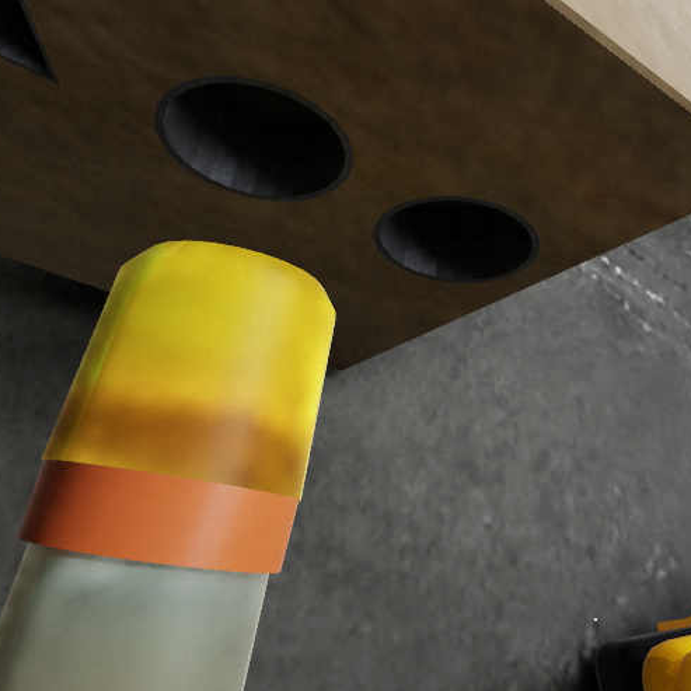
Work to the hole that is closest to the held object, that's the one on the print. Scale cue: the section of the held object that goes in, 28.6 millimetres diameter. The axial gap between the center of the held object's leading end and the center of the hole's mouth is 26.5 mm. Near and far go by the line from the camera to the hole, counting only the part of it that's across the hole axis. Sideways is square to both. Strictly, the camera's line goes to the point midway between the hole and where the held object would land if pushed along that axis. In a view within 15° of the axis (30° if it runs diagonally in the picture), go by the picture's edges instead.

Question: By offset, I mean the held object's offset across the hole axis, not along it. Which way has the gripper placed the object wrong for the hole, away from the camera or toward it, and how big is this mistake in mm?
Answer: Toward the camera, 6.6 mm.
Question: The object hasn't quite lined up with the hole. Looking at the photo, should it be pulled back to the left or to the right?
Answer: It should be pulled back to the left.
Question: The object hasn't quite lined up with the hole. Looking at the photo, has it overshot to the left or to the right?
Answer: It has overshot to the right.
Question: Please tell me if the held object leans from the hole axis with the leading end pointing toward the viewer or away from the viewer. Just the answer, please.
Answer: toward
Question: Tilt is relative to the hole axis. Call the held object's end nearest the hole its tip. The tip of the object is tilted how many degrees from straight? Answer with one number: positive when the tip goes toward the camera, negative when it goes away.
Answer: +8°
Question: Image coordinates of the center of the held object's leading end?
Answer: (237, 276)
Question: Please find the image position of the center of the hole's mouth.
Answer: (256, 145)
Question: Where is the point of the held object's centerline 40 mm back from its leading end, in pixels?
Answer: (133, 629)
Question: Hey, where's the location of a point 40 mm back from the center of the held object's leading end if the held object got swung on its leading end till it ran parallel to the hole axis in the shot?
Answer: (131, 632)
